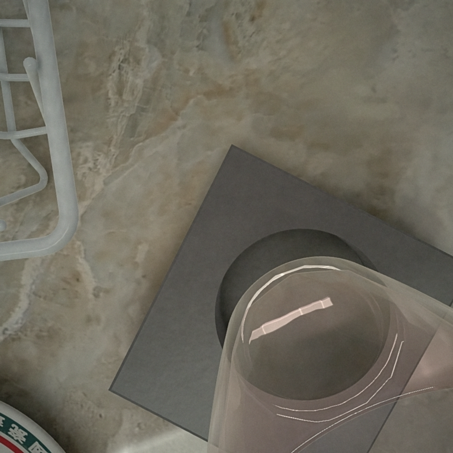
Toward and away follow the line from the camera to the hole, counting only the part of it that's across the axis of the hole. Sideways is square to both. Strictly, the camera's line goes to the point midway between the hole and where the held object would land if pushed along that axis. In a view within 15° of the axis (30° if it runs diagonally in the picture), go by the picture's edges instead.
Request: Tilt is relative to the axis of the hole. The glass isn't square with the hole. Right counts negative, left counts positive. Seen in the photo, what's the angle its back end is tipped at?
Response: -3°
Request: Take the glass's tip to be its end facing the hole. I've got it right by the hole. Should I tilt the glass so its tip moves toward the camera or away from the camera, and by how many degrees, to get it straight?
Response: Tip away from the camera, 13°
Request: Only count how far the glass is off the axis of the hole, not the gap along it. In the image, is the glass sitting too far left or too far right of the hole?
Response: Right
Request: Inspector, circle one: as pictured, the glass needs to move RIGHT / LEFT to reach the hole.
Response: Left
